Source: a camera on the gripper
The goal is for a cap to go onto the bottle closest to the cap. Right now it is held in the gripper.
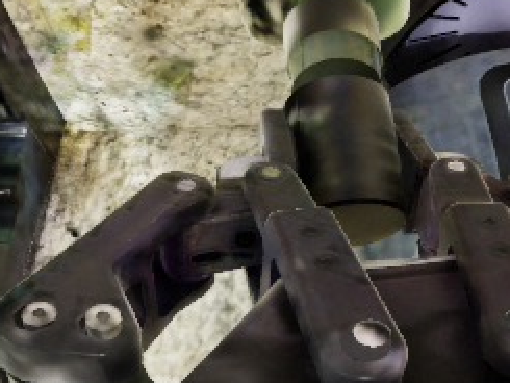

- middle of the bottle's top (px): [336, 89]
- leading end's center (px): [336, 107]
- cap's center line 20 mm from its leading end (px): [343, 168]
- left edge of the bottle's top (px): [291, 94]
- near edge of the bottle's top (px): [333, 58]
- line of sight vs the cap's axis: 55.8°
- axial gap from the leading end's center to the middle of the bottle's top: 8.8 mm
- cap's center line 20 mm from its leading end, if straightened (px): [341, 165]
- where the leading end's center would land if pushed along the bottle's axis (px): [334, 85]
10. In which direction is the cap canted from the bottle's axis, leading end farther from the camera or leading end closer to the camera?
closer
